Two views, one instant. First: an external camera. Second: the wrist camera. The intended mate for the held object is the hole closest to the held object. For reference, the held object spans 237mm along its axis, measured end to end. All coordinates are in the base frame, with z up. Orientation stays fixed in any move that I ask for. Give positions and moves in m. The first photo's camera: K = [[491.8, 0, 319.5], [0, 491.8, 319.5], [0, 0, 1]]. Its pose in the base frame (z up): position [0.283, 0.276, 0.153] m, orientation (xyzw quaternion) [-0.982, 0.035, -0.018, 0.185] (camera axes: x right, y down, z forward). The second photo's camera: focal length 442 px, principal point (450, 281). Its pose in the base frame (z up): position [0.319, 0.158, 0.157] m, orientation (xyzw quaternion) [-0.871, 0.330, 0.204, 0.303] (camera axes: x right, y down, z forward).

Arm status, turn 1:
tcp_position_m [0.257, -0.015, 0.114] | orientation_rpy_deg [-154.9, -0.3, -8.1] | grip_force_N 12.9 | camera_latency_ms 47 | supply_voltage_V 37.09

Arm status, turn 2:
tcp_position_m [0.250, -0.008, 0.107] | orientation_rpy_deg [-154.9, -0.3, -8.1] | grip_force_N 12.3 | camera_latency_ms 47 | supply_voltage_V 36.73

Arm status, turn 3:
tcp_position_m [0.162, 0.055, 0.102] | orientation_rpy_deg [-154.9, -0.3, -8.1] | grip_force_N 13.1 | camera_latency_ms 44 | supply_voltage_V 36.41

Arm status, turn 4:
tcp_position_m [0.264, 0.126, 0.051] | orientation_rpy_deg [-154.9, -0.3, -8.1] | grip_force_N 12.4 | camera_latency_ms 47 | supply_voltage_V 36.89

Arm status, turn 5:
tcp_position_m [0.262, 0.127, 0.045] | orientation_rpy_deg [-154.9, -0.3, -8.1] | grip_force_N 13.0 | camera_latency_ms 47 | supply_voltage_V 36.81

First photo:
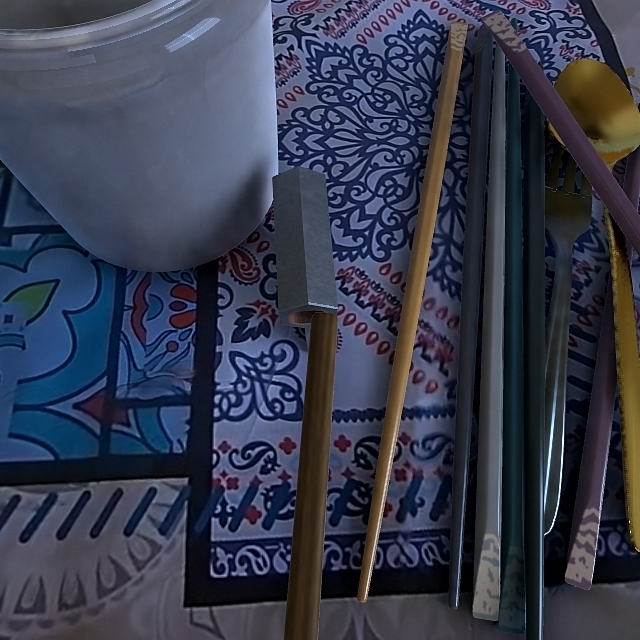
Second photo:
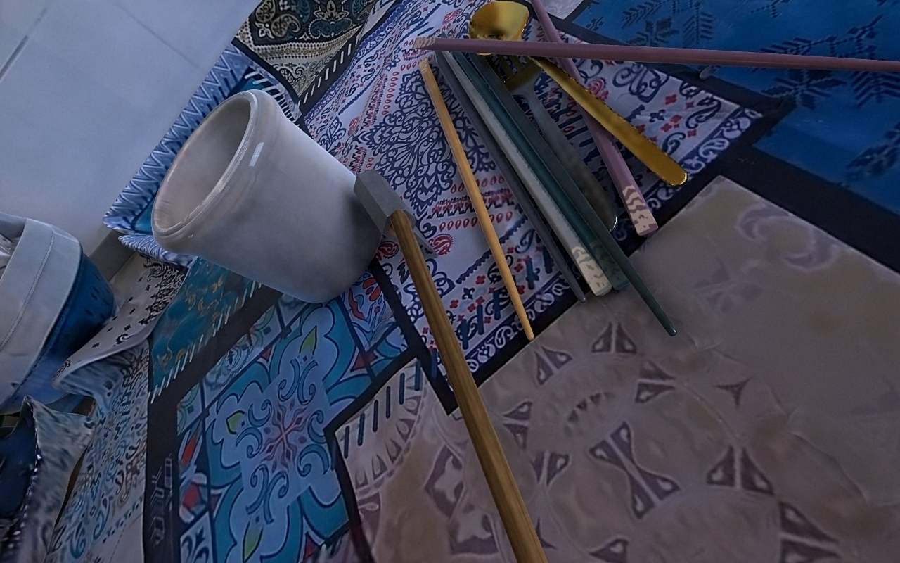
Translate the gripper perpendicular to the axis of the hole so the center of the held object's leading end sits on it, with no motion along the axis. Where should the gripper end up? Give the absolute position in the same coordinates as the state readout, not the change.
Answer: [0.258, 0.127, 0.037]
